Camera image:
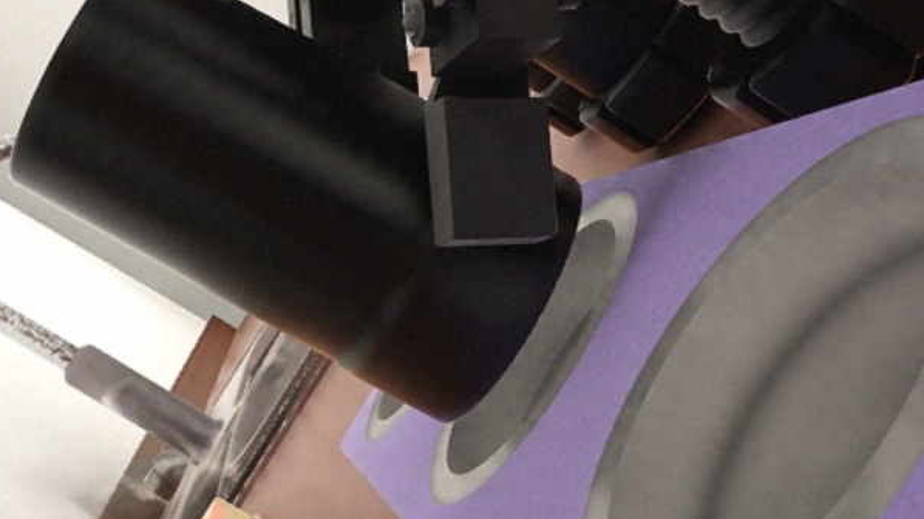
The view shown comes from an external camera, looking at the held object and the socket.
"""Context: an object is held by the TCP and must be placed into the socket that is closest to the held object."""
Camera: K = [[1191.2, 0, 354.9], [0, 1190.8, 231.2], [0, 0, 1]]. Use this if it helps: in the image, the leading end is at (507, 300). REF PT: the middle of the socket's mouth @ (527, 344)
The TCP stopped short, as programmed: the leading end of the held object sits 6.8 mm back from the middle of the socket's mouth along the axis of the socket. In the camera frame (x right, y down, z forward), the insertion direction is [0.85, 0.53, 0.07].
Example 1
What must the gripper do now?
Swing the object's tail end 3° toward the top of the picture and 2° away from the viewer, pivoting on its leading end. Shift the object 4 mm toward the bottom of the picture and 2 mm away from the viewer. Then guide it straight in.
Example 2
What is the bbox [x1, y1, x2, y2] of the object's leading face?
[437, 178, 584, 425]
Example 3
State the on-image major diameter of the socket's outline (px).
297 px
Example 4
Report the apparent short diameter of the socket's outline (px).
74 px
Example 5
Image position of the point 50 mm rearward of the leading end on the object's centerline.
(222, 144)
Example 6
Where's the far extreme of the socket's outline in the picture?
(500, 326)
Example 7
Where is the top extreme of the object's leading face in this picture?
(574, 178)
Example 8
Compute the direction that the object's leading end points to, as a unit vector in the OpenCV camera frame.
[0.87, 0.48, 0.11]
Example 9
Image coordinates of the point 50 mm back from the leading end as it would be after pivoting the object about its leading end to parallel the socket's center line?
(232, 128)
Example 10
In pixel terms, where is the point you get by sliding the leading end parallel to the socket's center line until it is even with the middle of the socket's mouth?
(543, 322)
